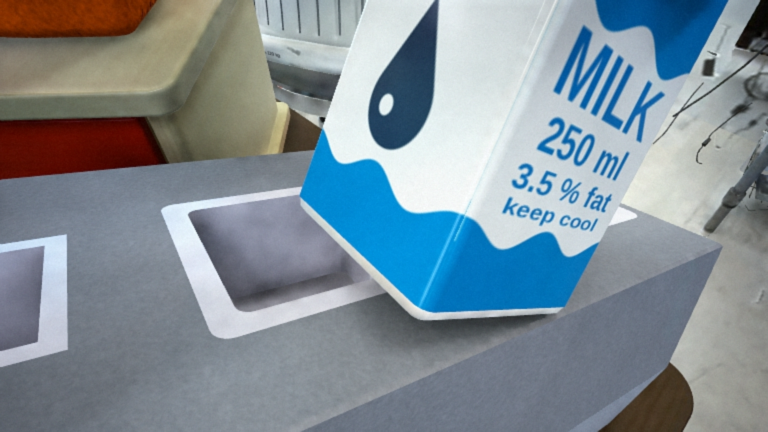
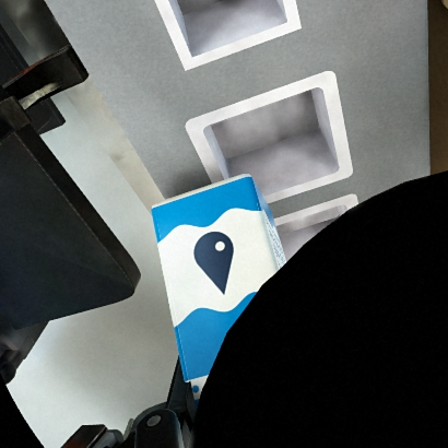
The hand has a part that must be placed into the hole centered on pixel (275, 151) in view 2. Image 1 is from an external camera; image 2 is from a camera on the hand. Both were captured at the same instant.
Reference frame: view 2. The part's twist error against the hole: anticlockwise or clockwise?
The twist error is anticlockwise.

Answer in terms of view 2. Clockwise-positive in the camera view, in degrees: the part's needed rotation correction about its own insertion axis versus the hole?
2°

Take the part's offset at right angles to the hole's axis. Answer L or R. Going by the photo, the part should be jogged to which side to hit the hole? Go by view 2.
R

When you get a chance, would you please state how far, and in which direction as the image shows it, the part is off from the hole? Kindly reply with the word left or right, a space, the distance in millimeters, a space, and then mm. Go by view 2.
left 28.8 mm

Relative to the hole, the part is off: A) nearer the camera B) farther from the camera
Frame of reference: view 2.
B

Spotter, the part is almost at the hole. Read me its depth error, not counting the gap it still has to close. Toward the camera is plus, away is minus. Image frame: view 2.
-13.1 mm

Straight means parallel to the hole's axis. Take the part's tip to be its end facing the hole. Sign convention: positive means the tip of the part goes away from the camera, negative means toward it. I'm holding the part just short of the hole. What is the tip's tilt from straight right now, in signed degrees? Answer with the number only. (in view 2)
-19

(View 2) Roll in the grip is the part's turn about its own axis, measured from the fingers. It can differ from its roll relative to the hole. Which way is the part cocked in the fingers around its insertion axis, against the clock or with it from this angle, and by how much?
Against the clock, 2°

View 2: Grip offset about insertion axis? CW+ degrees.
-2°
